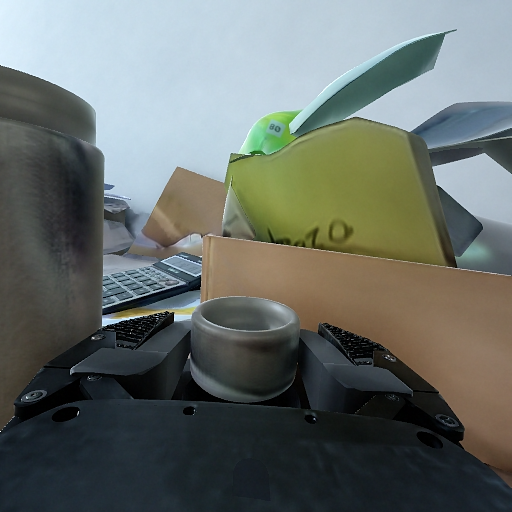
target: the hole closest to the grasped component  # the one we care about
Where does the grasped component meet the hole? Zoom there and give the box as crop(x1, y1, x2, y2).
crop(150, 240, 400, 490)
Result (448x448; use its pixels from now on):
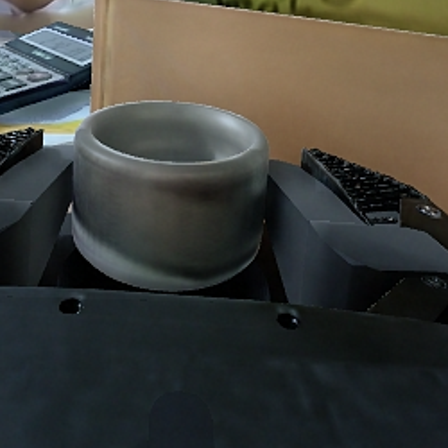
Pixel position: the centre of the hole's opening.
(164, 277)
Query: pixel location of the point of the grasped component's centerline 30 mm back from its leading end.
(172, 146)
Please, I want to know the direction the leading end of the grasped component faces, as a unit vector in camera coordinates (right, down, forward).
[-0.07, 0.99, 0.13]
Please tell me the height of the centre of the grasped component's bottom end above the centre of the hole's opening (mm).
5.8 mm
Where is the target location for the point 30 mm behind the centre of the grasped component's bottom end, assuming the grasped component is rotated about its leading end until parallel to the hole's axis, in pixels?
(173, 145)
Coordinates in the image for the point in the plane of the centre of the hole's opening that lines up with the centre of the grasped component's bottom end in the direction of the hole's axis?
(165, 248)
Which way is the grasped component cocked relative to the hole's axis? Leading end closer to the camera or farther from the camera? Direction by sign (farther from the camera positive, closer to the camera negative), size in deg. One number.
1
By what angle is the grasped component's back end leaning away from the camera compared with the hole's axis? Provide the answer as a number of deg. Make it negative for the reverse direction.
-1
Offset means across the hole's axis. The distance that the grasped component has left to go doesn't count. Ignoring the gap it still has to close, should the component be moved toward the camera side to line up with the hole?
Yes
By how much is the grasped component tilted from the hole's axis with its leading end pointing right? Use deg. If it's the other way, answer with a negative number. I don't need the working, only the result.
1
